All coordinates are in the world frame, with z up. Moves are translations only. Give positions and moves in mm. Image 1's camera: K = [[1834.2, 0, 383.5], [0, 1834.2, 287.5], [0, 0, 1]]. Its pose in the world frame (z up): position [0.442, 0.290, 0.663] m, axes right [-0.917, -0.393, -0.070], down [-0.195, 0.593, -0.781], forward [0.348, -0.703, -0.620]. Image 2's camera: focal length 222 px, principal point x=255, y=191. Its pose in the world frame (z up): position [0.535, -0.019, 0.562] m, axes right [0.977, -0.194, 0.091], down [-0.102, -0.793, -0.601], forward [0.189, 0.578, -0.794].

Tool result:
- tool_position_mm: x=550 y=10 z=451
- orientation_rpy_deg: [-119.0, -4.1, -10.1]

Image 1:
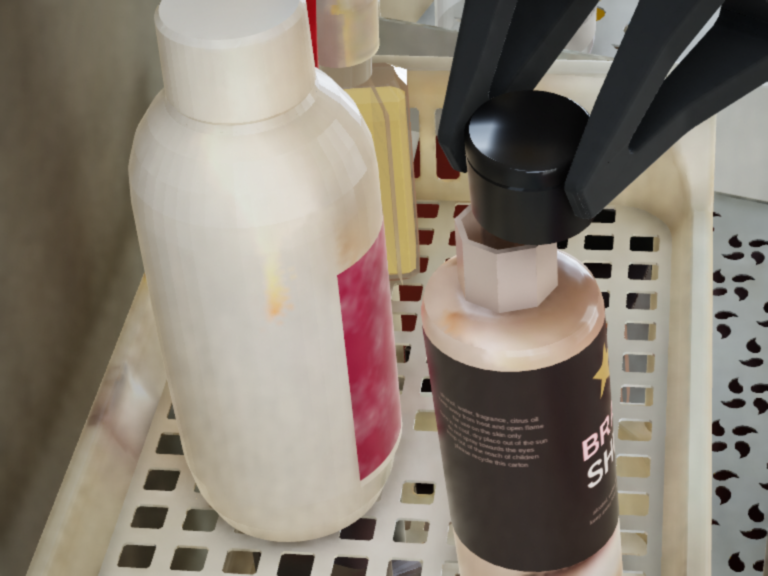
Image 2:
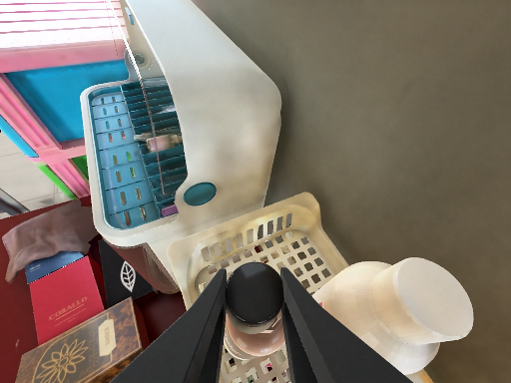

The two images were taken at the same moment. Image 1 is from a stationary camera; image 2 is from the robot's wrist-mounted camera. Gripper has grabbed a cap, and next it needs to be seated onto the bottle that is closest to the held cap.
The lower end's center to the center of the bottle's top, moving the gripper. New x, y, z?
x=558 y=8 z=442
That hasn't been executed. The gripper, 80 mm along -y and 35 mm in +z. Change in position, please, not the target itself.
x=0 y=-80 z=35
